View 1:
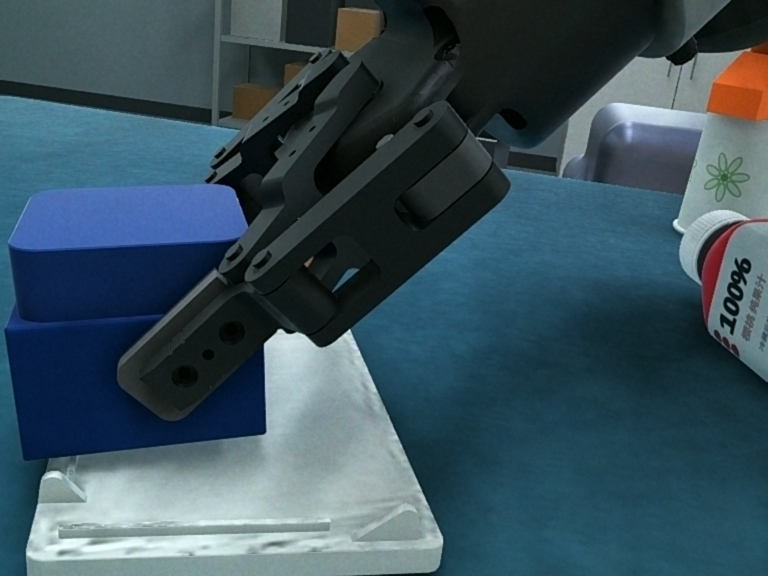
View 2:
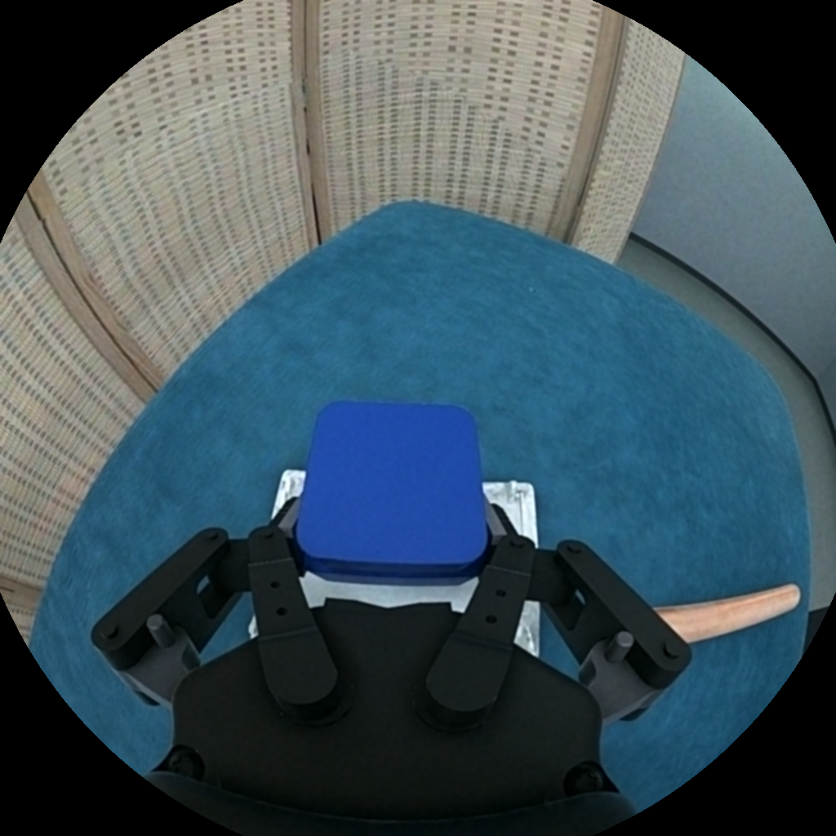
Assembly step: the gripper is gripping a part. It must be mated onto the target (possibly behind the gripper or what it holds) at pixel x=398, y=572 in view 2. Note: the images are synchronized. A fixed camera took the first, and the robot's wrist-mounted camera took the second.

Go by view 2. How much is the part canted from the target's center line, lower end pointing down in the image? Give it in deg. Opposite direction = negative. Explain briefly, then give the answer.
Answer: Lower end at [394, 522]
50 mm back along its center line: [393, 481]
If it were straight, that would be at [391, 491]
The difference has a component of 10.2 px up in the image
At about 2.72 px/mm, that's 10.2 / 2.72 = 3.7 mm
Its upper end leans asin(3.7 / 50) = 4° that way, so its lower end points down in the image
So: 4
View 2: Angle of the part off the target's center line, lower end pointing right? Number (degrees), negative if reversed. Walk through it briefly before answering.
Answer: Lower end at [394, 522]
50 mm back along its center line: [393, 481]
If it were straight, that would be at [391, 491]
The difference has a component of 1.9 px right
At about 2.88 px/mm, that's 1.9 / 2.88 = 0.7 mm
Its upper end leans asin(0.7 / 50) = 1° that way, so its lower end points left
So: -1
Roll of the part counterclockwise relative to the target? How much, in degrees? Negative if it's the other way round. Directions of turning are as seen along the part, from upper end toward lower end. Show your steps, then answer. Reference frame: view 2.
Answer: Across its lower end, its midline runs from [331, 518] to [458, 522]
Matched to the target, that would run from [331, 516] to [458, 525]
So it's rolled about 2° counterclockwise
So: 2
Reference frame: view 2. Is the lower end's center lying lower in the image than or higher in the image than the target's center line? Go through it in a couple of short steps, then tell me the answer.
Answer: Lower end at [394, 522], target at [398, 572]
Gap along the axis ≈ 6.8 mm
Pushed straight on, it lands at [394, 524]
Its miss has a component of 47.5 px up in the image
Scale that way ≈ 1.92 px/mm
Offset = 47.5 / 1.92 = 24.7 mm
So: Higher
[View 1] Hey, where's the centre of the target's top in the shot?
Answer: [229, 405]
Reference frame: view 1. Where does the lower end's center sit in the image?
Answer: [149, 392]
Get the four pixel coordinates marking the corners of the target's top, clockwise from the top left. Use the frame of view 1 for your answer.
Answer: [85, 312], [344, 314], [447, 544], [16, 572]
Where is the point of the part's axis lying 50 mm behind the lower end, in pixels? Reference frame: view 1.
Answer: [136, 236]
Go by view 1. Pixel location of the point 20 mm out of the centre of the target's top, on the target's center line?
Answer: [232, 348]
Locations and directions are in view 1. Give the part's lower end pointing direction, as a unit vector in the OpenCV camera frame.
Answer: [-0.03, 0.93, 0.36]
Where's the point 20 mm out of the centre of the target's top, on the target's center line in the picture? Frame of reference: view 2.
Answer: [398, 570]
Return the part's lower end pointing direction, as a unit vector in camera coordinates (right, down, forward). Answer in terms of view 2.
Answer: [-0.06, 0.58, 0.81]
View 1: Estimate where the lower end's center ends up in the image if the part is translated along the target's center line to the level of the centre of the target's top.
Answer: [149, 412]
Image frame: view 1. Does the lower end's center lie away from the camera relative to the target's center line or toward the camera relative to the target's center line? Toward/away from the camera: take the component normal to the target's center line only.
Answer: Toward
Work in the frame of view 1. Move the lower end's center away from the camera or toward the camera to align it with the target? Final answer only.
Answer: Away
